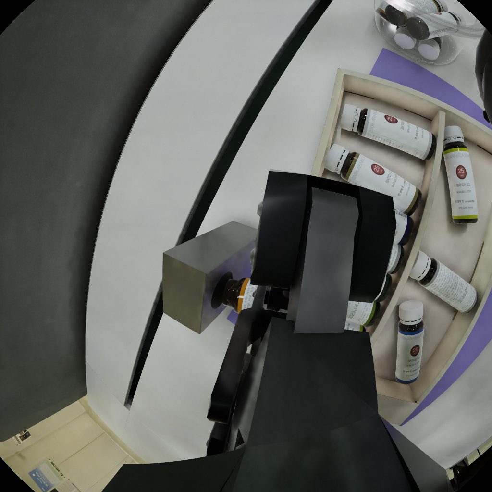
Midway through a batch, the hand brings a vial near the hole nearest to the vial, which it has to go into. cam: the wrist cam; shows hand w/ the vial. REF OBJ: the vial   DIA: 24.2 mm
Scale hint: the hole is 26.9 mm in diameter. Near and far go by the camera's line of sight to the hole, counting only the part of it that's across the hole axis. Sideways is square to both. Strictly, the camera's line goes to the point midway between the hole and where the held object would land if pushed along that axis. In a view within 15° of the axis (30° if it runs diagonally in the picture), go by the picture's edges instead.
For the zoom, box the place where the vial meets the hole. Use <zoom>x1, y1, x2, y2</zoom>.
<zoom>180, 230, 280, 330</zoom>
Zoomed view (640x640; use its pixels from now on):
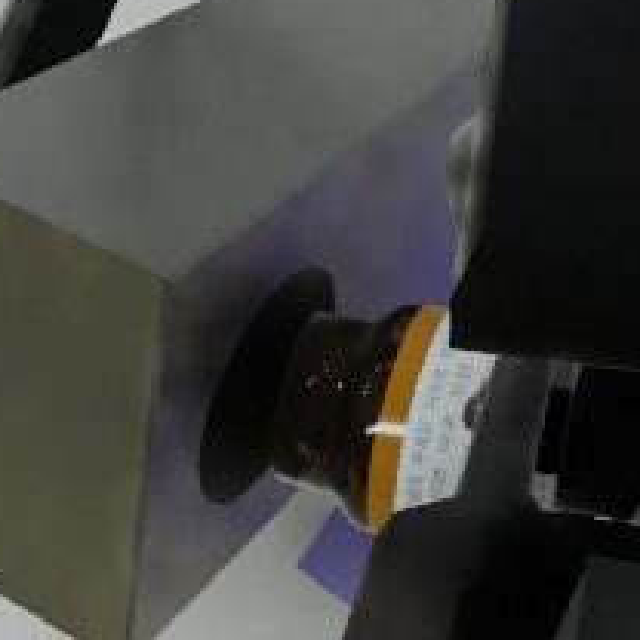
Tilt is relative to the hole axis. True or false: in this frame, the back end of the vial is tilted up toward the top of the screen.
True
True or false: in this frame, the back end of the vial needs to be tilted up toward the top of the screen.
False
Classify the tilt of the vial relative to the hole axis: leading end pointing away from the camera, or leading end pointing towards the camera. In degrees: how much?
3° towards
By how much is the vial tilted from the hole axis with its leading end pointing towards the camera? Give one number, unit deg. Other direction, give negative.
3
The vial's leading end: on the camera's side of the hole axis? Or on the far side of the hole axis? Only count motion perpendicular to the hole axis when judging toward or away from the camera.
far side
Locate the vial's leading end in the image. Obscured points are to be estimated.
(303, 396)
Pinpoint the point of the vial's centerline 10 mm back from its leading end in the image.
(395, 418)
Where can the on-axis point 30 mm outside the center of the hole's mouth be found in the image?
(536, 506)
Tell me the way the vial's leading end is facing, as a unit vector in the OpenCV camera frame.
[-0.96, -0.17, 0.22]
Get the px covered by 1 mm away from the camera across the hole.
3.3
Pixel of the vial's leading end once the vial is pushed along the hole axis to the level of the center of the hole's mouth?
(279, 385)
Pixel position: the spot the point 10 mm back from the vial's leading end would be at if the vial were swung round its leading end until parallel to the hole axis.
(388, 435)
